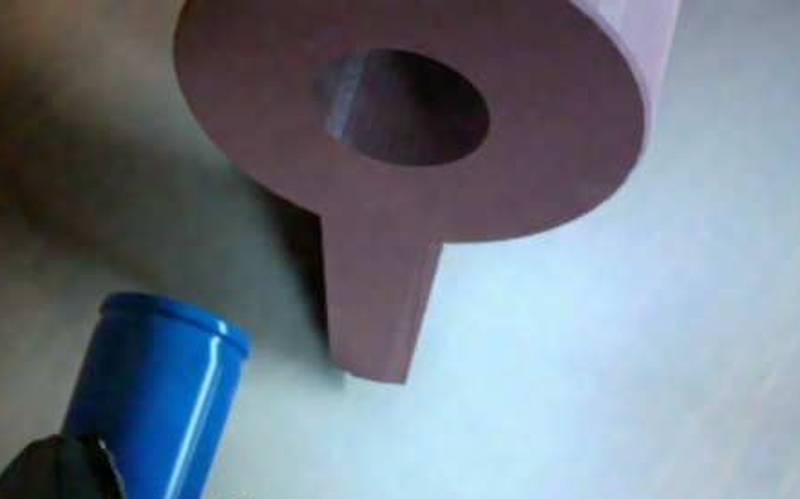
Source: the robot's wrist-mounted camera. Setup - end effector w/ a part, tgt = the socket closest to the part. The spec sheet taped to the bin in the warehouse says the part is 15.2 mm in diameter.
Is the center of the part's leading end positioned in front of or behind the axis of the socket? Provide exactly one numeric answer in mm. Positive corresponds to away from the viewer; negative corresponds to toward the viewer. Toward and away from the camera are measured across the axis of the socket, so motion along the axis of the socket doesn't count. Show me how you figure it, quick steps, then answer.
Leading end at [176, 323], socket at [398, 110]
Gap along the axis ≈ 35.7 mm
Pushed straight in, it lands at [278, 36]
Its miss has a component of 36.1 px toward the viewer
Scale that way ≈ 5.86 px/mm
Offset = 36.1 / 5.86 = 6.2 mm
=> -6.2

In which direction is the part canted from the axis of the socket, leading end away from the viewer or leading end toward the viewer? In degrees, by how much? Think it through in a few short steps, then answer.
If it were straight, the part would be seen about 65° from end-on
It's seen about 75° from end-on
Its rear end leans 75 - 65 = 10° away from the viewer, so its leading end points toward the viewer
=> 10 degrees toward

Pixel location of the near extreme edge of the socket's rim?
[421, 54]

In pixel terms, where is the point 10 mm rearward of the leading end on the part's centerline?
[145, 419]

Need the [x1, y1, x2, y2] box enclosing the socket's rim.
[309, 48, 489, 166]

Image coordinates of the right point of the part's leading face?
[251, 346]

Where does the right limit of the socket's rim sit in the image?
[485, 137]

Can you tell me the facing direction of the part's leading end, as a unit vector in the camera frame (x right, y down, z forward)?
[0.31, -0.94, 0.17]

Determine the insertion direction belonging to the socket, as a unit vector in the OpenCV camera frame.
[0.32, -0.88, 0.34]
